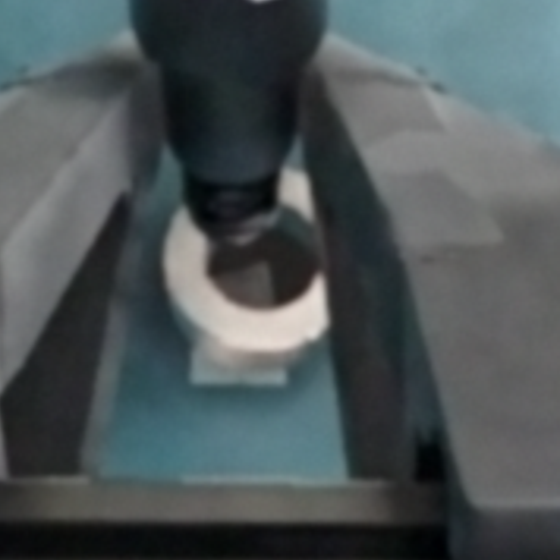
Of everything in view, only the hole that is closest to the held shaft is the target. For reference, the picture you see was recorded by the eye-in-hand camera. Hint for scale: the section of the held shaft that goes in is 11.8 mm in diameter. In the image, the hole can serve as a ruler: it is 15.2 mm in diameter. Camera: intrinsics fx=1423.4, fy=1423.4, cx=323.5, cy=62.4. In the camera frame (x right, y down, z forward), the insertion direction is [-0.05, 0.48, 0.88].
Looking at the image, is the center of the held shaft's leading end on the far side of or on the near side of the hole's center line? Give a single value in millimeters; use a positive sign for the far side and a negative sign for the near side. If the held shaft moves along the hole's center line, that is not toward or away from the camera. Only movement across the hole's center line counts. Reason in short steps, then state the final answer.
Bottom at (233, 208), hole at (262, 254)
Gap along the axis ≈ 10.4 mm
Pushed straight in, it lands at (233, 239)
Its miss has a component of 15.1 px to the far side
Scale that way ≈ 7.31 px/mm
Offset = 15.1 / 7.31 = 2.1 mm
Final answer: 2.1
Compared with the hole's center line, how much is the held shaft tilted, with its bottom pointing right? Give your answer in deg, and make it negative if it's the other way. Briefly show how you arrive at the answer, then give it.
Bottom at (233, 208)
30 mm back along its center line: (231, 69)
If it were straight, that would be at (230, 95)
The difference has a component of 0.5 px right
At about 9.58 px/mm, that's 0.5 / 9.58 = 0.1 mm
Its back end leans asin(0.1 / 30) = 0° that way
Final answer: 0
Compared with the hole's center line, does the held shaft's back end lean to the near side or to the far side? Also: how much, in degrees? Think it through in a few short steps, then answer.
If it were straight, the held shaft would be seen about 23° from end-on
It's seen about 29° from end-on
Its back end leans 29 - 23 = 6° to the far side, so its bottom points to the near side
Final answer: far side, 6°
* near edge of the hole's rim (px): (262, 312)
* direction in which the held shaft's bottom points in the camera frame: [-0.05, 0.57, 0.82]
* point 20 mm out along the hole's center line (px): (264, 192)
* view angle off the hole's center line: 21°
